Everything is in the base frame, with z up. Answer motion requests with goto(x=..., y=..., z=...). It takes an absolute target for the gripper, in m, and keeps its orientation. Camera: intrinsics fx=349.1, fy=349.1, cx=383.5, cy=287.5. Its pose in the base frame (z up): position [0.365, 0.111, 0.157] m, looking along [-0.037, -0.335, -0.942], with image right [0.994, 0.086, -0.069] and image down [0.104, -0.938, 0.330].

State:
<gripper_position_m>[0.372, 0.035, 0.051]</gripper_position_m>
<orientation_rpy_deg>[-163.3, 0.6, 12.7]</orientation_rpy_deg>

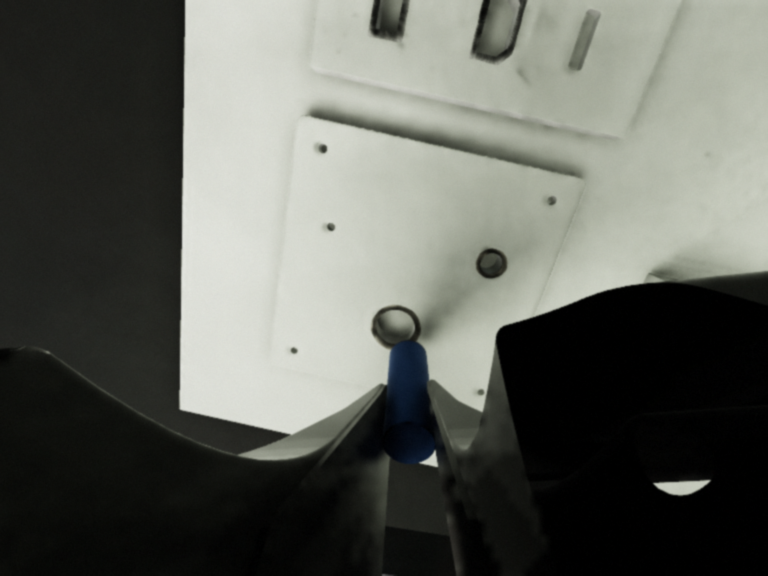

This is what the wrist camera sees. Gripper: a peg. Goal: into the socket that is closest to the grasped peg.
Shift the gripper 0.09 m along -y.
goto(x=0.372, y=-0.055, z=0.051)
